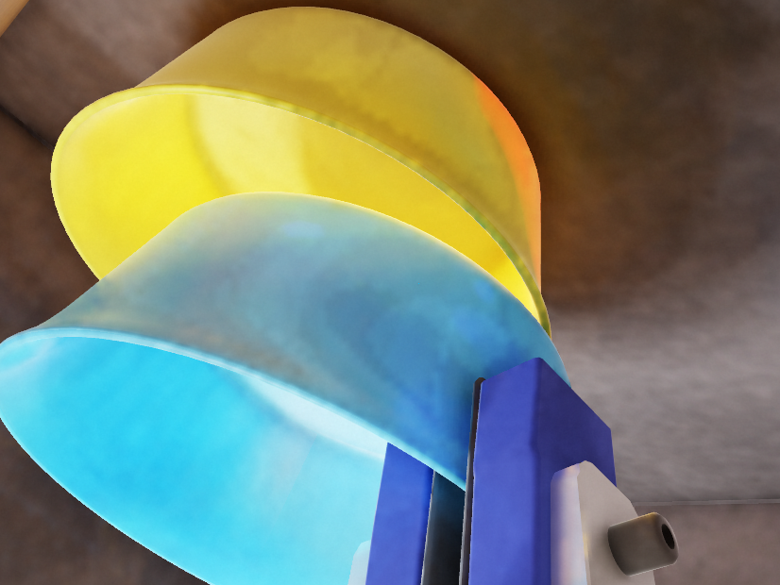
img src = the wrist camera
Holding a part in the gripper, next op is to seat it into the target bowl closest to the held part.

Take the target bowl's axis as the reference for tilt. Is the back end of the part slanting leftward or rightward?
It slants leftward.
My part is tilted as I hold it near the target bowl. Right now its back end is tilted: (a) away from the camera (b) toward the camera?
b
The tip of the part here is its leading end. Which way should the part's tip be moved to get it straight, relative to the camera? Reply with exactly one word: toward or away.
toward
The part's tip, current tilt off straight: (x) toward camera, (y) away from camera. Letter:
y
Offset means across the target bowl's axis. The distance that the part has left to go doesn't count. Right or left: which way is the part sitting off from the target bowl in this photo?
right
